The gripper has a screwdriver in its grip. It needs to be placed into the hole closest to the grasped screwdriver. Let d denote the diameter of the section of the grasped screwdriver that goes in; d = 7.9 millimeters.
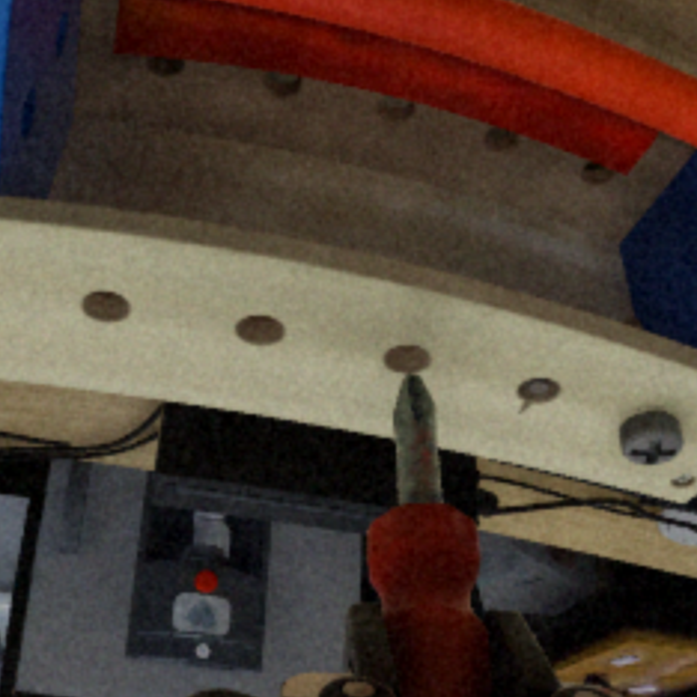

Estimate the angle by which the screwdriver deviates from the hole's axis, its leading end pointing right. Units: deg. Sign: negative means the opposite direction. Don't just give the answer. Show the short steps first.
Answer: Leading end at (411, 378)
50 mm back along its center line: (422, 529)
If it were straight, that would be at (414, 554)
The difference has a component of 7.6 px right
At about 4.37 px/mm, that's 7.6 / 4.37 = 1.7 mm
Its back end leans asin(1.7 / 50) = 2° that way, so its leading end points left
Answer: -2
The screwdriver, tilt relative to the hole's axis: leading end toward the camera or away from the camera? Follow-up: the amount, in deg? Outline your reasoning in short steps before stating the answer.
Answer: Leading end at (411, 378)
50 mm back along its center line: (422, 529)
If it were straight, that would be at (414, 554)
The difference has a component of 19.8 px toward the camera
At about 1.81 px/mm, that's 19.8 / 1.81 = 10.9 mm
Its back end leans asin(10.9 / 50) = 13° that way, so its leading end points away from the camera
Answer: 13 deg away
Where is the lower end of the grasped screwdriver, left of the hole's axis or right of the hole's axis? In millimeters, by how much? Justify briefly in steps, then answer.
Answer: Leading end at (411, 378), hole at (407, 359)
Gap along the axis ≈ 9.0 mm
Pushed straight in, it lands at (410, 351)
Its miss has a component of 4.1 px right
Scale that way ≈ 3.74 px/mm
Offset = 4.1 / 3.74 = 1.1 mm
Answer: 1.1 mm right
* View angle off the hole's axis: 53 deg
